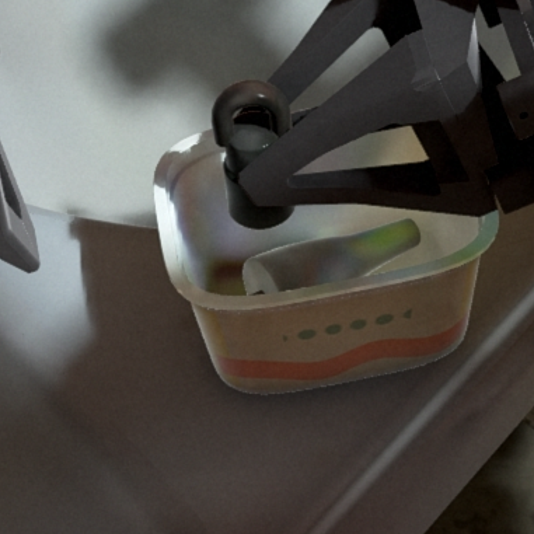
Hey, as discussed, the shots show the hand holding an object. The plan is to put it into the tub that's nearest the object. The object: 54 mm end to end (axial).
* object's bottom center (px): [262, 206]
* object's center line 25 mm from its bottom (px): [255, 152]
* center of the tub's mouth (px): [321, 194]

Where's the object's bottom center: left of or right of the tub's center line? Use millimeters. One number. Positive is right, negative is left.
-20.8

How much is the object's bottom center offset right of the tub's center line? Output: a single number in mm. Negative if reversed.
-20.8

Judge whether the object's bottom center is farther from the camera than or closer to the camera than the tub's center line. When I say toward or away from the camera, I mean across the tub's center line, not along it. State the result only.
closer

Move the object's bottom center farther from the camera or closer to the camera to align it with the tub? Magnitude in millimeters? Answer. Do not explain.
4.7 mm farther
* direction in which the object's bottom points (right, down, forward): [0.07, 0.58, 0.81]
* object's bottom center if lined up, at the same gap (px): [320, 189]
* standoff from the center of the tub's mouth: 2.3 mm

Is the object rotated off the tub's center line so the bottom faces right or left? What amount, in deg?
1° left
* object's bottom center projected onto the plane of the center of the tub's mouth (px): [262, 211]
